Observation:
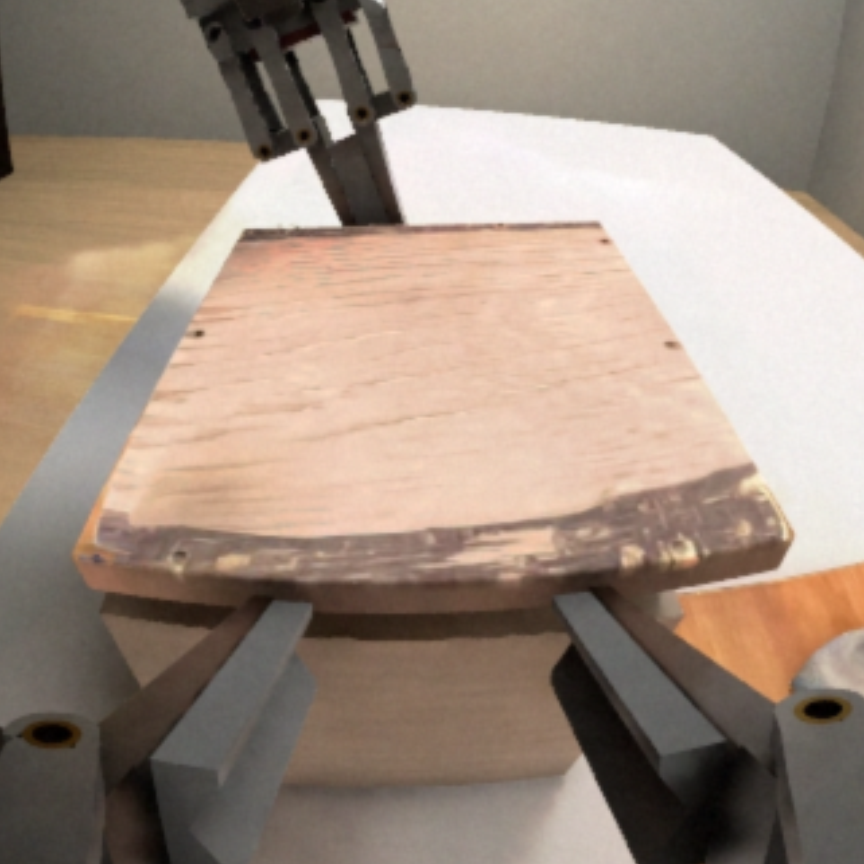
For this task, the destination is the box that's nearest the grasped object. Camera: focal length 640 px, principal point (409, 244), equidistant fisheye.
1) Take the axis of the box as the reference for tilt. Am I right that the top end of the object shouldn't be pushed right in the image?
No
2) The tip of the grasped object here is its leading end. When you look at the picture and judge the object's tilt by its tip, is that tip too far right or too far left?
The tip is too far right.
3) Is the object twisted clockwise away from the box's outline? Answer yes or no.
Yes
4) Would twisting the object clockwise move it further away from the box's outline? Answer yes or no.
Yes
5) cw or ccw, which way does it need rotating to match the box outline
ccw
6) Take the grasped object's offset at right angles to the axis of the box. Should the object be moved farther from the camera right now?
Yes
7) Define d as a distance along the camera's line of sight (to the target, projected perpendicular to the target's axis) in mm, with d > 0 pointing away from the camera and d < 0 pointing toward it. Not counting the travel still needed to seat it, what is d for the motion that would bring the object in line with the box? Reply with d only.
9.2
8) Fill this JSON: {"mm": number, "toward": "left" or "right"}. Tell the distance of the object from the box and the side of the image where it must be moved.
{"mm": 10.3, "toward": "left"}
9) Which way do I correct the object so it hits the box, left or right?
left
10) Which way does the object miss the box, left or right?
right
